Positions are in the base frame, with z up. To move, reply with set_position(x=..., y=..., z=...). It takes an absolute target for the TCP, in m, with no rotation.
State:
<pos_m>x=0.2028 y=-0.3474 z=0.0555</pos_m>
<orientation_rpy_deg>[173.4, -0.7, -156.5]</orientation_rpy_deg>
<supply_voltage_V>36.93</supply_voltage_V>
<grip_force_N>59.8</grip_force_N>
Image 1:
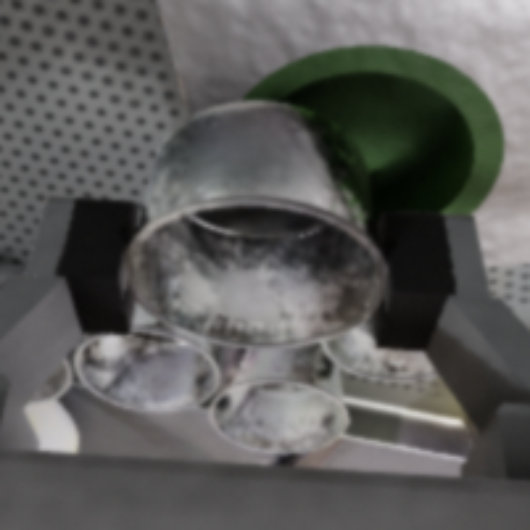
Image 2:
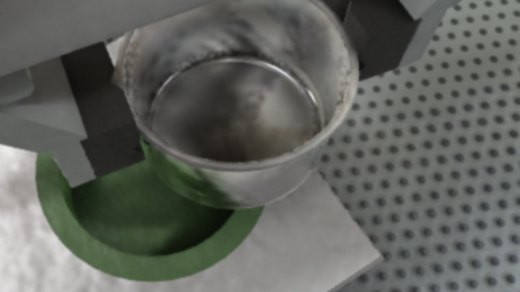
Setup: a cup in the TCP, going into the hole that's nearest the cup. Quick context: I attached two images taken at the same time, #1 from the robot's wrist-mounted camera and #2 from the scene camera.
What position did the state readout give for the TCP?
x=0.2028 y=-0.3474 z=0.0555
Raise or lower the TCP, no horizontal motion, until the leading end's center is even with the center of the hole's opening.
set_position(x=0.2028, y=-0.3474, z=0.0509)
